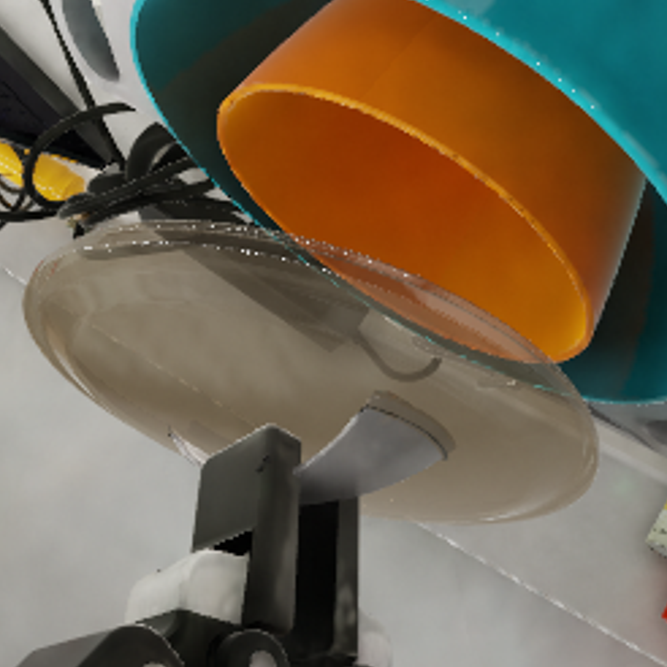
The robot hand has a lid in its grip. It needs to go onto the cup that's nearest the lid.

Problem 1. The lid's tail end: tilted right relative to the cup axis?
yes
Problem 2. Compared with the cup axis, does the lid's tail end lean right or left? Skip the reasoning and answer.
right
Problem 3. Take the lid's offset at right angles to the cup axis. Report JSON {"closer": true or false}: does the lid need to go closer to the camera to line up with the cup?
{"closer": true}
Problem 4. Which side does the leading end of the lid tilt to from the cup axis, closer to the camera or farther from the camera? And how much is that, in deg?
15° farther
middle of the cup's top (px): (394, 240)
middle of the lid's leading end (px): (305, 399)
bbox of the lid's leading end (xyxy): [37, 219, 594, 504]
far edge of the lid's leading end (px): (272, 470)
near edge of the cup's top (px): (449, 152)
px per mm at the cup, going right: 5.6
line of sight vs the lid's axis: 69°
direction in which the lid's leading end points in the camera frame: [0.28, -0.88, 0.39]
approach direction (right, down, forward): [0.54, -0.83, 0.15]
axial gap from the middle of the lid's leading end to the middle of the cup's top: 30.4 mm
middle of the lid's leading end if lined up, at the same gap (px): (301, 380)
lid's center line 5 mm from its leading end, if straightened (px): (290, 420)
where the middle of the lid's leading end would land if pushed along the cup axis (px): (387, 273)
